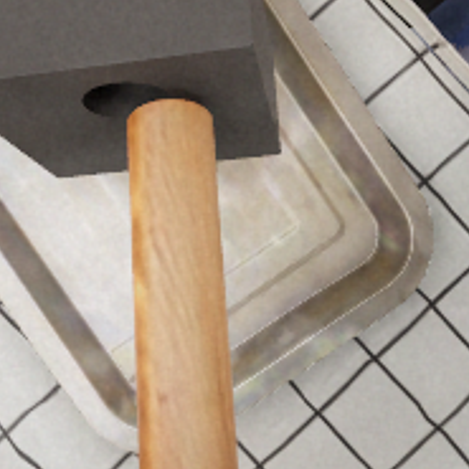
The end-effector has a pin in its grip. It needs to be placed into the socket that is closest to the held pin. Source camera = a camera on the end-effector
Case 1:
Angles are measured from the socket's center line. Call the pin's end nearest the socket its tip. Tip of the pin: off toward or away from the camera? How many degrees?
Away, 8.5°
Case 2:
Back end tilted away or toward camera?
toward
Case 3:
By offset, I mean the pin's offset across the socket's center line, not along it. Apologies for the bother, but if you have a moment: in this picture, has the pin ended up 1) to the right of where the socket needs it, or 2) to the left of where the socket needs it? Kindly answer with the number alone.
1
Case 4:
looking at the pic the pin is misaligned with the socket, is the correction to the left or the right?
to the left
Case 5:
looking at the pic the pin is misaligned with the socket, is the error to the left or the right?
to the right
